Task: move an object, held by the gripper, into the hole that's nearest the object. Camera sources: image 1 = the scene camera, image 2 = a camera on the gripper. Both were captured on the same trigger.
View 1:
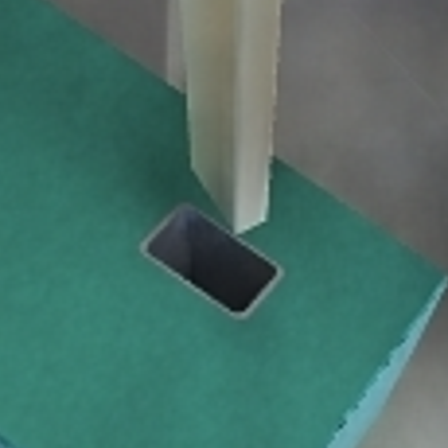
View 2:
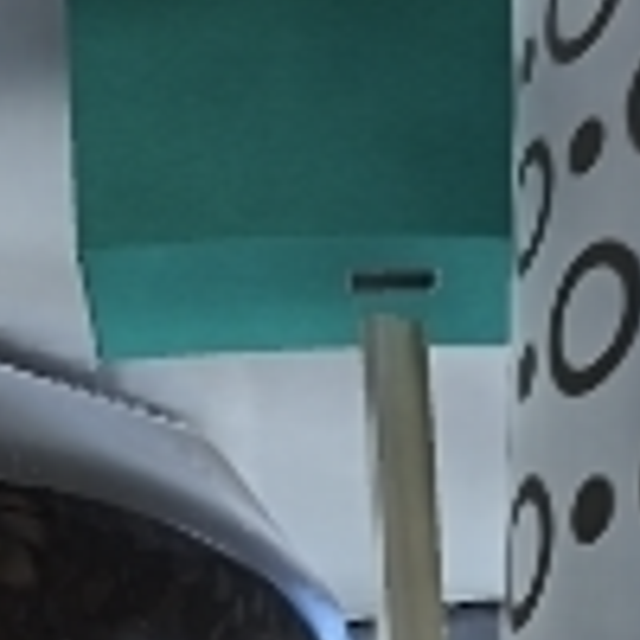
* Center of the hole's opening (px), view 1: (212, 259)
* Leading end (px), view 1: (228, 191)
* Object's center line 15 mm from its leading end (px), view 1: (229, 78)
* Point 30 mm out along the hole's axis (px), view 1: (210, 44)
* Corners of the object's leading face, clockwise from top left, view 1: (189, 163), (221, 149), (268, 219), (235, 235)
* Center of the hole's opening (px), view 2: (392, 281)
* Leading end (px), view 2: (393, 322)
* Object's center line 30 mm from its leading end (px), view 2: (409, 563)
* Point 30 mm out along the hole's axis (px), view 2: (414, 514)
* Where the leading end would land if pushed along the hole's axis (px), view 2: (388, 270)
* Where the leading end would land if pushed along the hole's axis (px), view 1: (227, 229)
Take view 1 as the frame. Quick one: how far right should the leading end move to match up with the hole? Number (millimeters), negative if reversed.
-1
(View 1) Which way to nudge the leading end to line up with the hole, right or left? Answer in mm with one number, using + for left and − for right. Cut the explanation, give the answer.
1
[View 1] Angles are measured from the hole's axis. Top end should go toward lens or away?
toward
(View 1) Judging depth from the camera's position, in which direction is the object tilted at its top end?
Away from the camera's position
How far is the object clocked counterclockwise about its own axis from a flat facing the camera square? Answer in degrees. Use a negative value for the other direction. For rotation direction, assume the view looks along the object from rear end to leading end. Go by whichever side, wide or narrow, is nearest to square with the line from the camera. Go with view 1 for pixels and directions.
30
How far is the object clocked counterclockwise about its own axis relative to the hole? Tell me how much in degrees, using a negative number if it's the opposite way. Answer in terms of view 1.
-22
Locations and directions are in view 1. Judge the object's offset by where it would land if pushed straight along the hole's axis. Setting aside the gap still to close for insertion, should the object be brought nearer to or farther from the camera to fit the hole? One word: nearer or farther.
nearer
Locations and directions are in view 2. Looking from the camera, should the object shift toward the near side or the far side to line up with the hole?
Far side
